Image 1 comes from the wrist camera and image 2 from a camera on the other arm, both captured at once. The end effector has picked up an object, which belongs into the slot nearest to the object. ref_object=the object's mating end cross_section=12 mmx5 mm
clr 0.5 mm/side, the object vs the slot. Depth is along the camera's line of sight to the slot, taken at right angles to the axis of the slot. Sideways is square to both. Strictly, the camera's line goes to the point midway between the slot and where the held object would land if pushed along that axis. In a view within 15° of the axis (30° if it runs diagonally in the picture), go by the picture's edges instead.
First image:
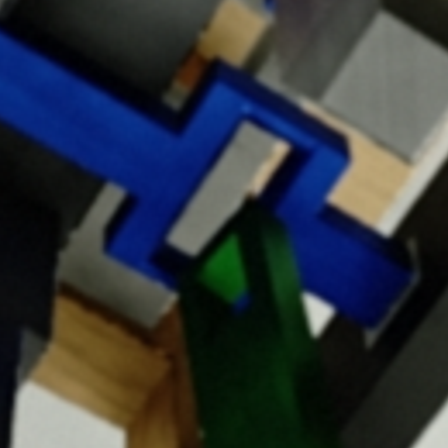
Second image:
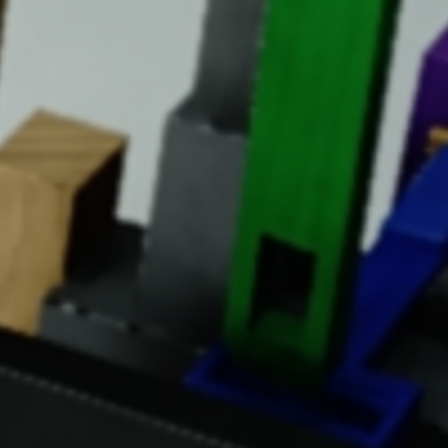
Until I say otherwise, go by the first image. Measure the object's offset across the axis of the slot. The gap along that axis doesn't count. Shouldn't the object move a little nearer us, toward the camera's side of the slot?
Yes
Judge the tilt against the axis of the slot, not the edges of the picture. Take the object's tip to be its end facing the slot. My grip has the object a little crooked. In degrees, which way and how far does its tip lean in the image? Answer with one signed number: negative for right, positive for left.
5°
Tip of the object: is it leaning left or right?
Left.
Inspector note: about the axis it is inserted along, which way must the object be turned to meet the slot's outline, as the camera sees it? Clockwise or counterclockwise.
counterclockwise
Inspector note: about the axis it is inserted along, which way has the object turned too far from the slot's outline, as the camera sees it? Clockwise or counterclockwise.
clockwise
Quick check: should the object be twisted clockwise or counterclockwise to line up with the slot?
counterclockwise
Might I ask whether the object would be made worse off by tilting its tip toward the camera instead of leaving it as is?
Yes
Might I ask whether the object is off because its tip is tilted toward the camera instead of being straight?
Yes
